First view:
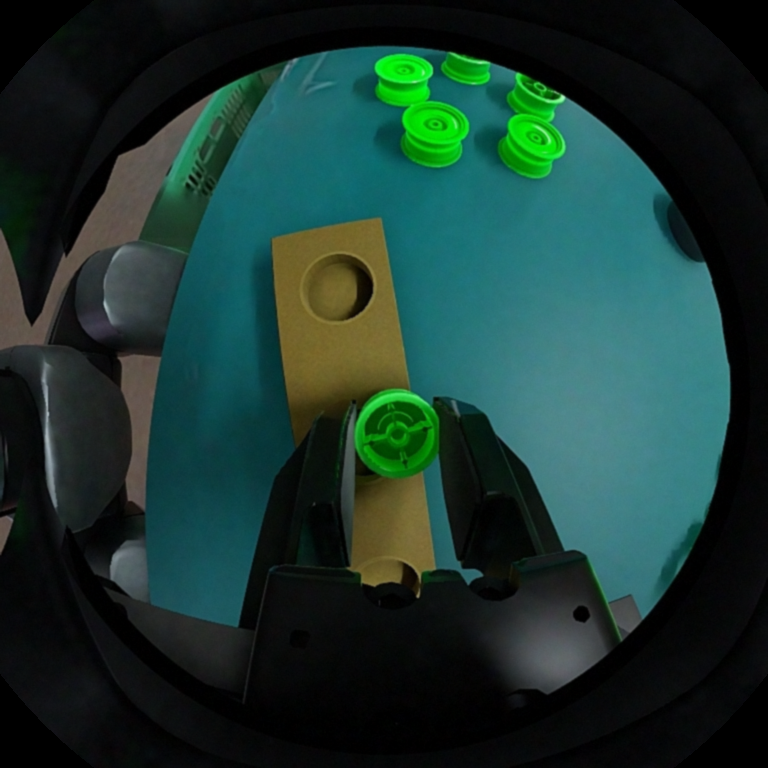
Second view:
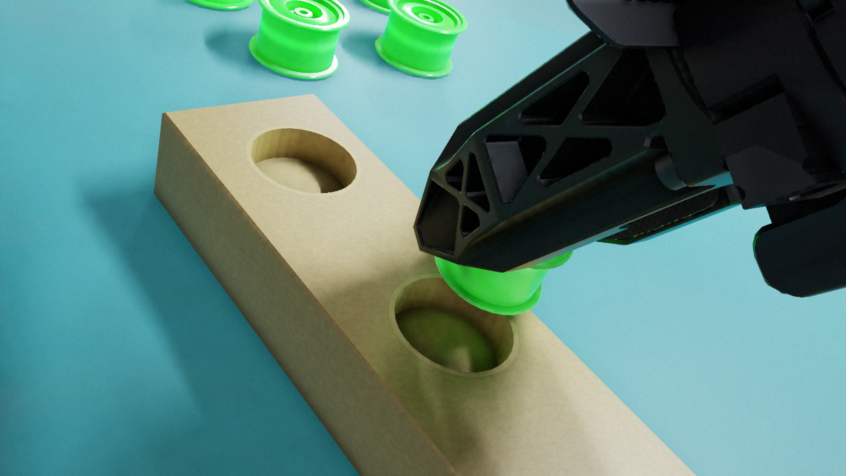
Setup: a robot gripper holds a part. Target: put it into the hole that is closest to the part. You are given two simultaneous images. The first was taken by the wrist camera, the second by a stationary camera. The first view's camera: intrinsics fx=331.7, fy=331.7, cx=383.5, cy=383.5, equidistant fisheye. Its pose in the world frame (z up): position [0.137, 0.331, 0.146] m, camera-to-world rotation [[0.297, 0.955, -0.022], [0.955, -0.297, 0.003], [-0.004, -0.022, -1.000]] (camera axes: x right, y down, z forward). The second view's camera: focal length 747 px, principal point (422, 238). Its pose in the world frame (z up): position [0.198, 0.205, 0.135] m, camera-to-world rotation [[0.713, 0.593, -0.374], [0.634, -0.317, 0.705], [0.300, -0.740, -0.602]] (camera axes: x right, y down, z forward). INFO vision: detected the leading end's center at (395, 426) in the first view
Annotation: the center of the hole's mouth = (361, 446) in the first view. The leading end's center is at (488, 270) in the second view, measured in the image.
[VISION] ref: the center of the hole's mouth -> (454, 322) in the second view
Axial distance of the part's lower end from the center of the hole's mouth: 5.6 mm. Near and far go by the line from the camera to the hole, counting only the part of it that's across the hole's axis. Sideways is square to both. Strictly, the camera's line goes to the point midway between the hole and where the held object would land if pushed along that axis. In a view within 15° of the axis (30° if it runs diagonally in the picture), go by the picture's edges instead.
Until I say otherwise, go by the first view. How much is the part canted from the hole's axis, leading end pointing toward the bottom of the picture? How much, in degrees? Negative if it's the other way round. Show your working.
Leading end at (395, 426)
10 mm back along its center line: (397, 432)
If it were straight, that would be at (396, 430)
The difference has a component of 2.6 px toward the bottom of the picture
At about 3.15 px/mm, that's 2.6 / 3.15 = 0.8 mm
Its back end leans asin(0.8 / 10) = 5° that way, so its leading end points toward the top of the picture
So: -5

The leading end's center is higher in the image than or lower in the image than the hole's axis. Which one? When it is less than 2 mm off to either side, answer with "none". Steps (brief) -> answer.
Leading end at (395, 426), hole at (361, 446)
Gap along the axis ≈ 5.6 mm
Pushed straight in, it lands at (395, 425)
Its miss has a component of 21.3 px toward the top of the picture
Scale that way ≈ 2.73 px/mm
Offset = 21.3 / 2.73 = 7.8 mm
So: higher

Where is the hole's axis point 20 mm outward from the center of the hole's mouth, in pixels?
(356, 457)

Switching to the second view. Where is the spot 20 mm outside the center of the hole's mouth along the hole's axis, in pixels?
(487, 254)

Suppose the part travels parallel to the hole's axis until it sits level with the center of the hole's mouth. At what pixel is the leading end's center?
(479, 287)
